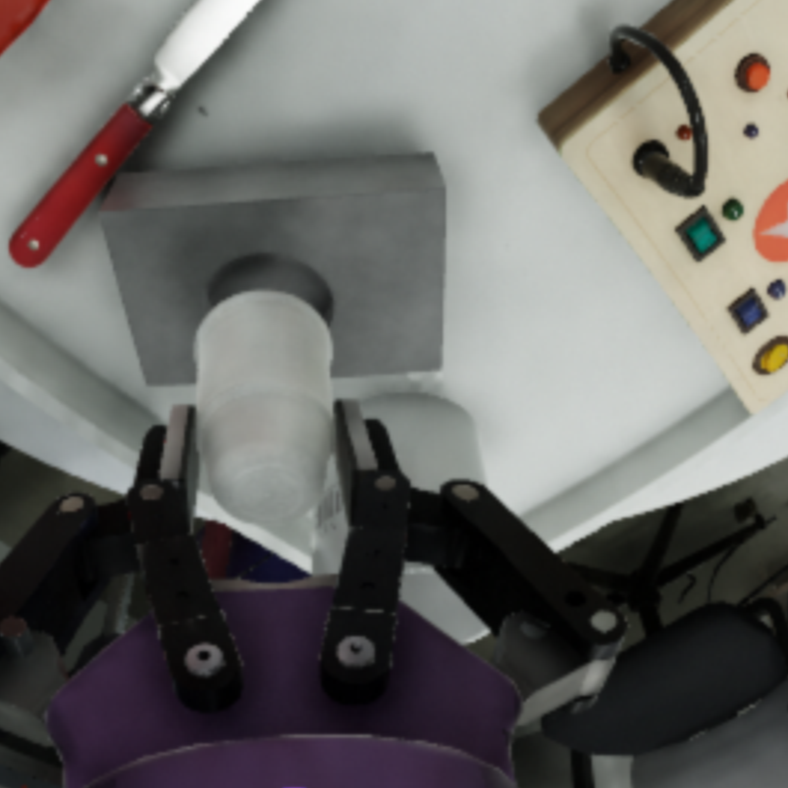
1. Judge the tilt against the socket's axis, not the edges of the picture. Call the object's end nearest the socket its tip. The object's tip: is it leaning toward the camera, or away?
away

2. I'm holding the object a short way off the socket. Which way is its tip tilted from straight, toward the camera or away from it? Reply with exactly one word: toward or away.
away

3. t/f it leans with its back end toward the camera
true

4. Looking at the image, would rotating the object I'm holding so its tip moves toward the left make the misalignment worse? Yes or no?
Yes

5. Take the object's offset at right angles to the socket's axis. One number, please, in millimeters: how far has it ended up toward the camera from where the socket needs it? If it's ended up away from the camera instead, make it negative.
+3.4 mm

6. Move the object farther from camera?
Yes

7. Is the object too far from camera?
No
